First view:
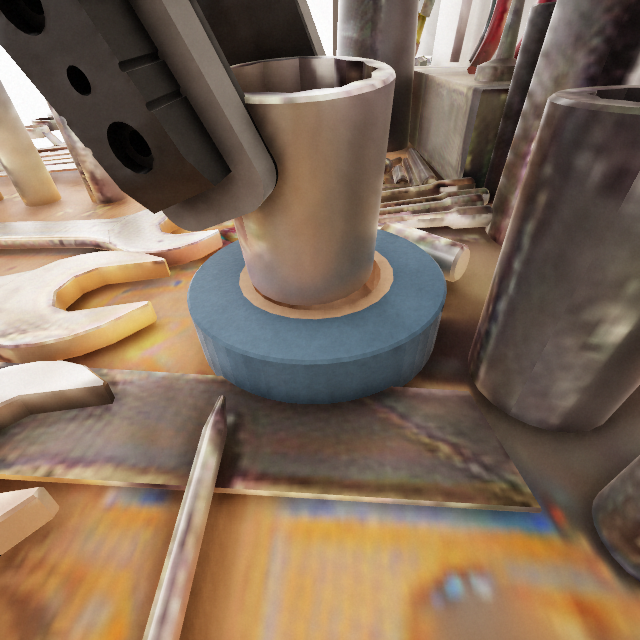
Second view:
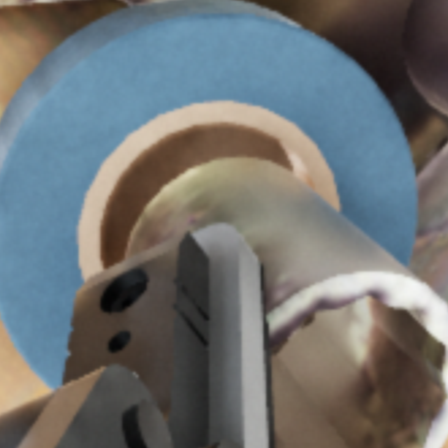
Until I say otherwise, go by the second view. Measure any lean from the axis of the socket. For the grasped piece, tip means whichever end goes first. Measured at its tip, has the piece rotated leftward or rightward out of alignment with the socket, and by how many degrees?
Leftward, 5.4°

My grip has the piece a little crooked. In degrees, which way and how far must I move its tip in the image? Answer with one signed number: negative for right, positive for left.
-5.4°

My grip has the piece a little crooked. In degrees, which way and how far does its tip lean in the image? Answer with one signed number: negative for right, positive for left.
5.4°

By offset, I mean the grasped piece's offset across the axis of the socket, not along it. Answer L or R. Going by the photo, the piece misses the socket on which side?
R

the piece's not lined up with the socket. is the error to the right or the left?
to the right

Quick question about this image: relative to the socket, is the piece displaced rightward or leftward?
It's displaced rightward.

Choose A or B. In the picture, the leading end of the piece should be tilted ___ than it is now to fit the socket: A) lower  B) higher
A

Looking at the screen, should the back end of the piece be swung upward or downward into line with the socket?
upward

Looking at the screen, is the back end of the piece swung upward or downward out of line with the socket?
downward

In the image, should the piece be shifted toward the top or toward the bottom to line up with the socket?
Toward the top

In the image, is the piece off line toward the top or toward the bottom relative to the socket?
Toward the bottom

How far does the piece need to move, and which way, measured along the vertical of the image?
2.4 mm toward the top
